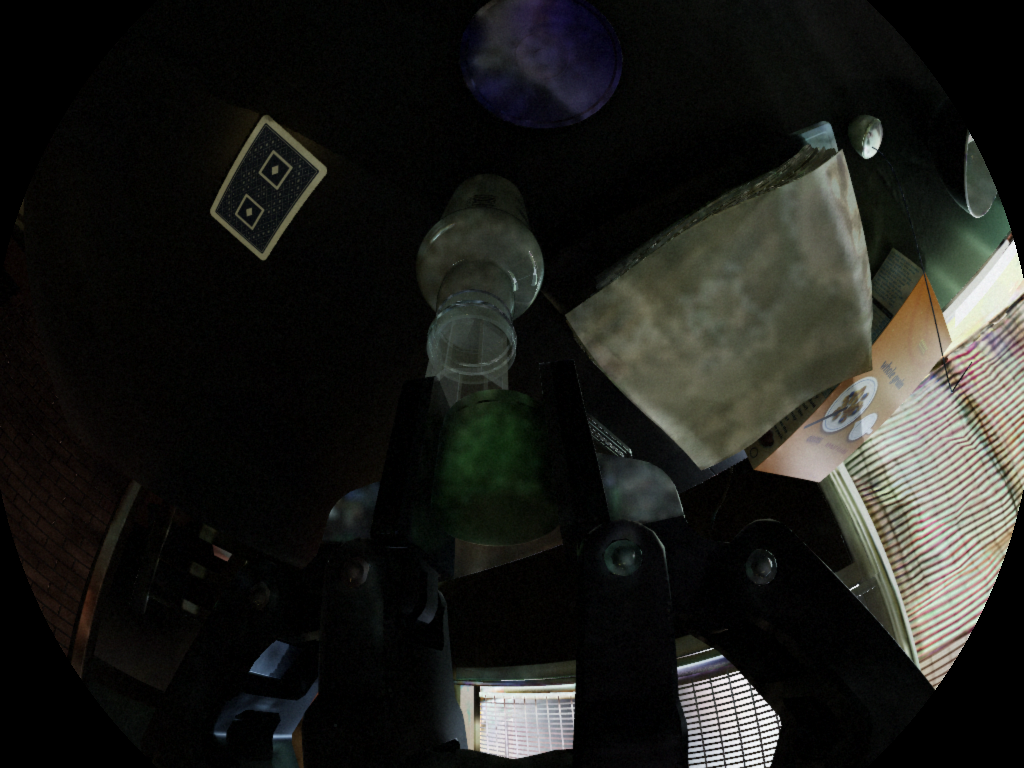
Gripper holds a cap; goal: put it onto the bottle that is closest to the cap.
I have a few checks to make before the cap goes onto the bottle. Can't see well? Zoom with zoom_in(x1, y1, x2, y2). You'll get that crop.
zoom_in(350, 330, 610, 590)
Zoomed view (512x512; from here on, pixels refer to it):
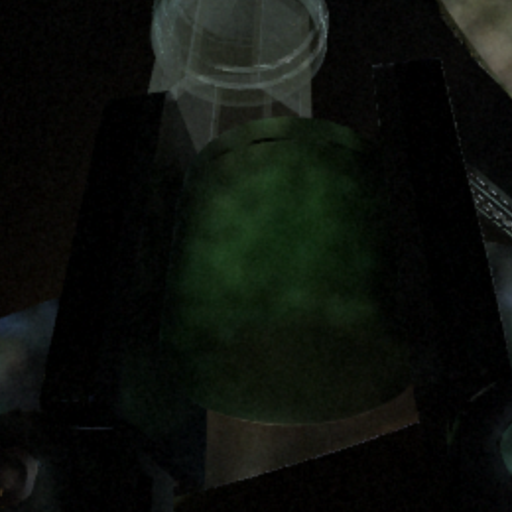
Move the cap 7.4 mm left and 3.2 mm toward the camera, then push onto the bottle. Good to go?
No. Tilt the cap's rear end 4° away from the camera, pivoting on its leading end. Then make that move, and slide it straight on.
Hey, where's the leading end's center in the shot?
[291, 198]
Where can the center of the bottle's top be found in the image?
[229, 137]
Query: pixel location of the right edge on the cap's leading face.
[399, 203]
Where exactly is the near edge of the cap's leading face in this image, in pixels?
[298, 114]
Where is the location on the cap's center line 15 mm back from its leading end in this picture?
[290, 307]
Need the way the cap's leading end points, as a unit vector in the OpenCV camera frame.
[-0.02, -0.63, 0.77]
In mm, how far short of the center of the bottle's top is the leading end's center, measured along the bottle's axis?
6.2 mm
